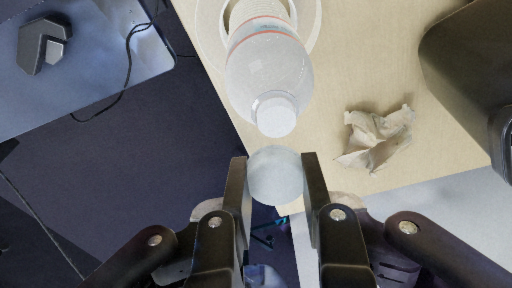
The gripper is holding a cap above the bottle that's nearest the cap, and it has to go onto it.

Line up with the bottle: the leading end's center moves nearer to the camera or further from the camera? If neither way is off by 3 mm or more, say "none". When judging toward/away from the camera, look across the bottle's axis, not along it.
none

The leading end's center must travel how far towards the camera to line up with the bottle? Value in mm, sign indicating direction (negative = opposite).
+2.1

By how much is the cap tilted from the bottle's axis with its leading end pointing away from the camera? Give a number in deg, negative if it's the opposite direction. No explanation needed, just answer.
+10
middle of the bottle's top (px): (276, 122)
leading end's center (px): (275, 169)
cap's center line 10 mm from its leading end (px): (275, 182)
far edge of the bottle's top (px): (279, 137)
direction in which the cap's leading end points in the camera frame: [0.04, -0.51, 0.86]
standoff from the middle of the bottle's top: 34.2 mm
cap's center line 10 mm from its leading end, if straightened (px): (277, 185)
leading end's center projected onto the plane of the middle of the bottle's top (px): (269, 127)
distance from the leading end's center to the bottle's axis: 5.2 mm
